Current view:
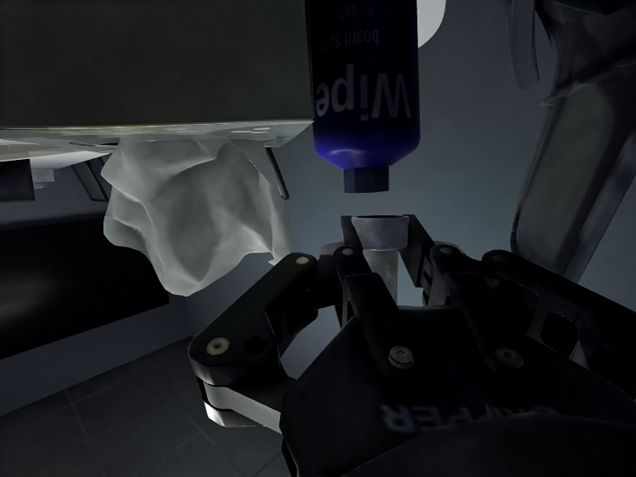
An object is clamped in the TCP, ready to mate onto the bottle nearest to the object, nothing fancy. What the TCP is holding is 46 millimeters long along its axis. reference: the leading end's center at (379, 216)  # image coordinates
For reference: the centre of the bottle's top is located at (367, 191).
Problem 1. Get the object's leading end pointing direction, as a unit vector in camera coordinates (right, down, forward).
[-0.02, -0.99, -0.12]
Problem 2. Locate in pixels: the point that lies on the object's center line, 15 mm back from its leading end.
(379, 245)
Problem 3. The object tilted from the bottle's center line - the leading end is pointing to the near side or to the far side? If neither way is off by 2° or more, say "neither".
Far side
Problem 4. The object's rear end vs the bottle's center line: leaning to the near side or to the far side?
Near side
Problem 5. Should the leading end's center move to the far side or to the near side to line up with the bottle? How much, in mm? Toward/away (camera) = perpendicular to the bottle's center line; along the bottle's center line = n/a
Hard to tell from this view: probably between 3 mm to the near side and 25 mm to the far side. I'd look again from closer, or from another side.
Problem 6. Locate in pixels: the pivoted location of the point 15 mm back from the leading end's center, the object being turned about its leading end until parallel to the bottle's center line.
(380, 245)
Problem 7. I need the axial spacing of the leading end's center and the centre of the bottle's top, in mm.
13
